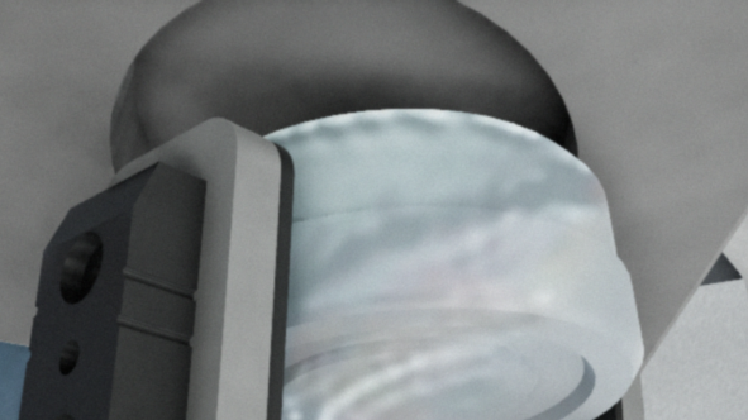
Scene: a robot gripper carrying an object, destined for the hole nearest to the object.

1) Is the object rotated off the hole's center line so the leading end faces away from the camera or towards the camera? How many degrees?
17 degrees towards
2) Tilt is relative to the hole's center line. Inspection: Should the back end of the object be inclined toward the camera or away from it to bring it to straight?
The back end should be inclined 17° toward the camera.
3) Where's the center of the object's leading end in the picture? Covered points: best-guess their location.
x=388, y=227
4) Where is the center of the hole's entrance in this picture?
x=345, y=178
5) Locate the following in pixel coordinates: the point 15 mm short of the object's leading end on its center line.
x=397, y=344
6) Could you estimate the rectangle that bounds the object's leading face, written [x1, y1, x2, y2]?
[169, 102, 601, 315]
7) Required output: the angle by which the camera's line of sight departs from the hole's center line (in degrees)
42
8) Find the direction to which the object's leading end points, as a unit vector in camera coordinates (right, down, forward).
[-0.08, -0.89, 0.44]
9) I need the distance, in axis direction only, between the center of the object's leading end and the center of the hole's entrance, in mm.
9
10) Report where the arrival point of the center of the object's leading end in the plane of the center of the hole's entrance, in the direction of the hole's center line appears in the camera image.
x=392, y=178
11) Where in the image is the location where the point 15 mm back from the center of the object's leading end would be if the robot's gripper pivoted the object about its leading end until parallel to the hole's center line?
x=381, y=323
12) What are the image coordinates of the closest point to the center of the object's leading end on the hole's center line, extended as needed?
x=339, y=226
